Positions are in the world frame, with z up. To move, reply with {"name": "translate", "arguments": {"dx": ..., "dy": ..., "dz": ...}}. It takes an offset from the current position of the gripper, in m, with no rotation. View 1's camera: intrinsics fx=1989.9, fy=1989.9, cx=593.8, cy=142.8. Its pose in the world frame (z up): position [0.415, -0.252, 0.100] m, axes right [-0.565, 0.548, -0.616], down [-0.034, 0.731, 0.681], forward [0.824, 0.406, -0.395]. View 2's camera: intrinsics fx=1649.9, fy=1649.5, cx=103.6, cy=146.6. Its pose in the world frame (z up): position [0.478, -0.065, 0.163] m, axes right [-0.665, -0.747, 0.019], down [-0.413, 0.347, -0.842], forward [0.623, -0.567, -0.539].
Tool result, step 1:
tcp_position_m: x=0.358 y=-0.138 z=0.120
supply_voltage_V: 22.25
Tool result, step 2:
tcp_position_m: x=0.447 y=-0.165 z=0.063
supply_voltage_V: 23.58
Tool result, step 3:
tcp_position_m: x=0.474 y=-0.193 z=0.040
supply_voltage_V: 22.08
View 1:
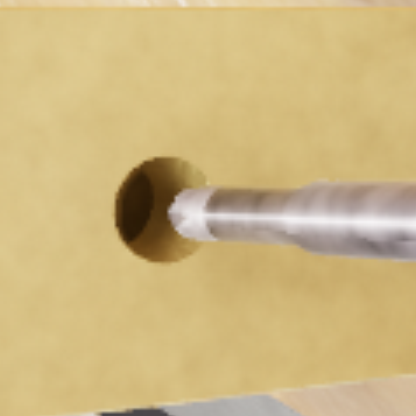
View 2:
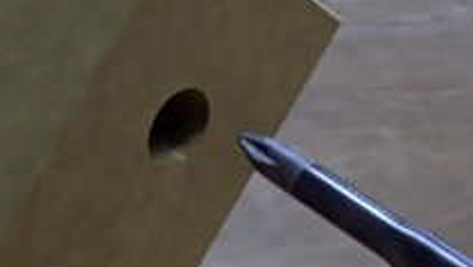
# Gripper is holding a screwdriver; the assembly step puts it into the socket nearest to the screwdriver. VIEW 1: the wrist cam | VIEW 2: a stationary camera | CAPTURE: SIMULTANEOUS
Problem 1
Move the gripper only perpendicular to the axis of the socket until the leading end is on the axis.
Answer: {"name": "translate", "arguments": {"dx": 0.000, "dy": 0.002, "dz": -0.002}}

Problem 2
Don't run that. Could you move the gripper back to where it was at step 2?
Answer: {"name": "translate", "arguments": {"dx": -0.027, "dy": 0.028, "dz": 0.023}}

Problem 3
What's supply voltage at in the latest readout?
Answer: 22.08 V
